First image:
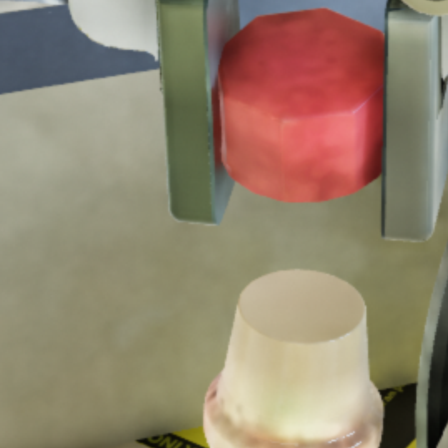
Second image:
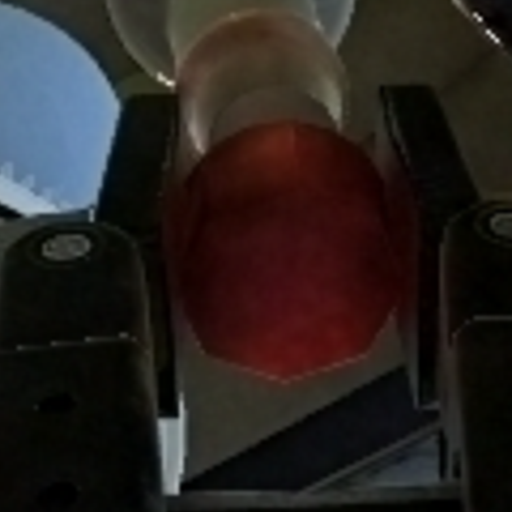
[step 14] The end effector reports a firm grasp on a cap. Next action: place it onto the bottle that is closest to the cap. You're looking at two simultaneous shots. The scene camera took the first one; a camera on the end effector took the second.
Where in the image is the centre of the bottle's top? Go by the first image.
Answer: [302, 305]

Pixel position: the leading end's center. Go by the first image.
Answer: [306, 144]

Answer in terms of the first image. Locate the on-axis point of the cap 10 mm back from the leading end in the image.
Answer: [304, 88]

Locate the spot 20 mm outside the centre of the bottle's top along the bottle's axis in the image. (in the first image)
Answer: [310, 188]

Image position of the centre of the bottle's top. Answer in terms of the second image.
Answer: [274, 149]

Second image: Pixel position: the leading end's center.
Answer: [283, 215]

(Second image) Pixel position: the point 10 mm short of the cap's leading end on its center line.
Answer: [287, 265]

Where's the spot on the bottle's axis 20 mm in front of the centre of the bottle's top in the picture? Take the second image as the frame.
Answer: [289, 212]

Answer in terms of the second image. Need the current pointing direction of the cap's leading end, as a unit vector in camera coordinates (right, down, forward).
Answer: [-0.05, -0.51, 0.86]

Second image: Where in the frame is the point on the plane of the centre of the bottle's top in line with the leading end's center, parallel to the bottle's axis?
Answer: [264, 133]

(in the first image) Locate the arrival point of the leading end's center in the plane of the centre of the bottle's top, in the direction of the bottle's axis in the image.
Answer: [296, 295]

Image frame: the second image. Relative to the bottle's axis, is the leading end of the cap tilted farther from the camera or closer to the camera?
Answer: closer

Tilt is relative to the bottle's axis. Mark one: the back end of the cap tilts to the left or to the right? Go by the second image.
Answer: left

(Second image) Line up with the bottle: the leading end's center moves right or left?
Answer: right

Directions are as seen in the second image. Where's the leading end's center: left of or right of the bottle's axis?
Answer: left

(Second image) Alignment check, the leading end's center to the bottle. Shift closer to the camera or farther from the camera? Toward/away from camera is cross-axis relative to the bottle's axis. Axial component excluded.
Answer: farther

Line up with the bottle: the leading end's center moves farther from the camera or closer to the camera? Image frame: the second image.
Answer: farther

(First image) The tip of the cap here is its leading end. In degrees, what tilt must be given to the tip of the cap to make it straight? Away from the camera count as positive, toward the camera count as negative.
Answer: -7°

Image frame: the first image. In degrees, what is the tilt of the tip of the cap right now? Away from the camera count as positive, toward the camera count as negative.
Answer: +7°
